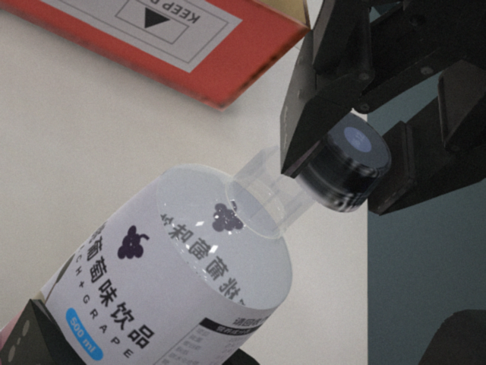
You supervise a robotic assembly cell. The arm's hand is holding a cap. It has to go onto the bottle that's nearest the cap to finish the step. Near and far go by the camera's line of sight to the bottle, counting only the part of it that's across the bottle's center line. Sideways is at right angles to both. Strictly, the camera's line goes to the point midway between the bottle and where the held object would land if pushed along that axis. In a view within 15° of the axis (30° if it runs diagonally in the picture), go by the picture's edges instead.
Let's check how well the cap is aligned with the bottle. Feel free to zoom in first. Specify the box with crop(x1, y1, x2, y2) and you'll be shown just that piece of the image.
crop(220, 80, 400, 260)
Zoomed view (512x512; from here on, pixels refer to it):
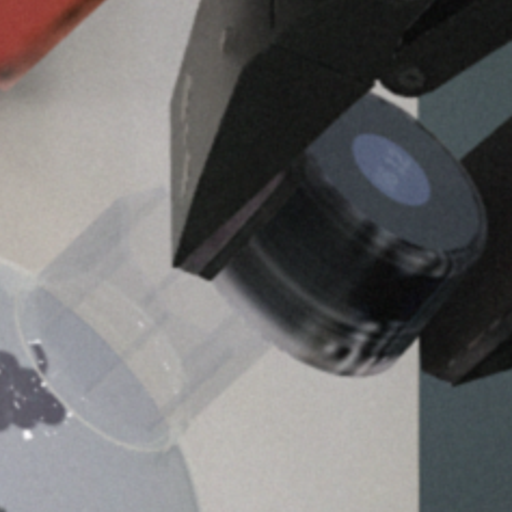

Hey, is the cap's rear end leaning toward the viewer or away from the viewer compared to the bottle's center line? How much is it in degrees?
Toward, 1°

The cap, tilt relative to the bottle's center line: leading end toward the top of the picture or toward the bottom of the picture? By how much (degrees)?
Down, 5°

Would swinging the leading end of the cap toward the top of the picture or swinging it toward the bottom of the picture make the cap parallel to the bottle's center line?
Up

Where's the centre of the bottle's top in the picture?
[199, 269]

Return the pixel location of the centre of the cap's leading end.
[296, 279]

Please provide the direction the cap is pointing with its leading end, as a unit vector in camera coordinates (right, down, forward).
[-0.55, 0.64, 0.53]

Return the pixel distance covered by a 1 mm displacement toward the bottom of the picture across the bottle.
8.1

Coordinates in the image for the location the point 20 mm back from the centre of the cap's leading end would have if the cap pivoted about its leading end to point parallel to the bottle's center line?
[403, 181]

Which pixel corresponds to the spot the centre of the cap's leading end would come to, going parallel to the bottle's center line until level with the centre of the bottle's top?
[246, 324]
